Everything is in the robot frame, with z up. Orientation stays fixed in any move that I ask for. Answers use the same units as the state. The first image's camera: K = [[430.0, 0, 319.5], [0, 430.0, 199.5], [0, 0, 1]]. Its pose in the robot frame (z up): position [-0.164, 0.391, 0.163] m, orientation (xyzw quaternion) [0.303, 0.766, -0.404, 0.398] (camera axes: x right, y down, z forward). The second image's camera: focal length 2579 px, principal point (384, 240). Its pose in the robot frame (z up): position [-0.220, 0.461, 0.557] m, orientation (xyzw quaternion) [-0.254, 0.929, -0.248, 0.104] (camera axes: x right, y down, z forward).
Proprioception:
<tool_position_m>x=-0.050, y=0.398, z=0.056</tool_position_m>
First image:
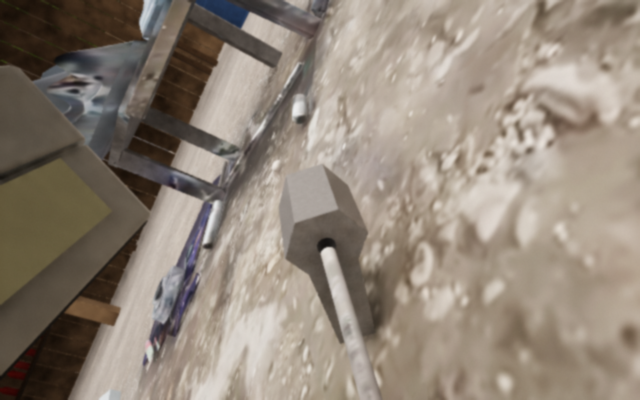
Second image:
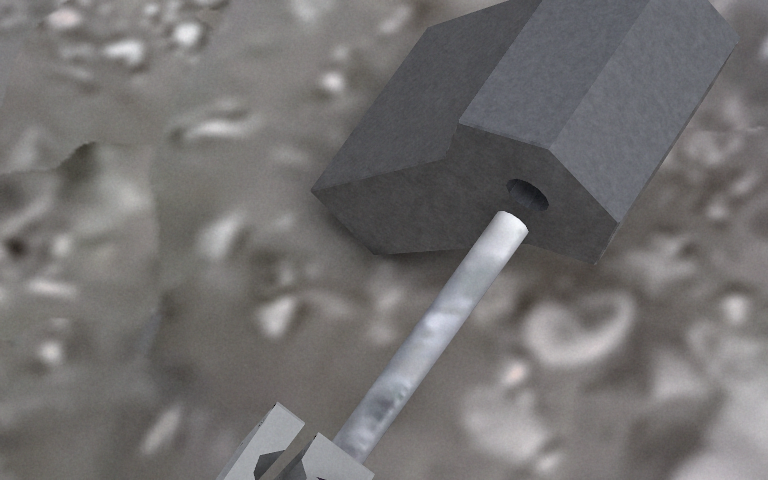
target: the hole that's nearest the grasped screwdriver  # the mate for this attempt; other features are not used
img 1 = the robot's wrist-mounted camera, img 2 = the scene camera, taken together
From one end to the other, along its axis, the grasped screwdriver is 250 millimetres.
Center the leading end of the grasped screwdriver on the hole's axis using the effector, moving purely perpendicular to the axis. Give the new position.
x=-0.049, y=0.398, z=0.055
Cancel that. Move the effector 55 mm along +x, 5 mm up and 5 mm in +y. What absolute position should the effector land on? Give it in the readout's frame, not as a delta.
x=0.005, y=0.403, z=0.061
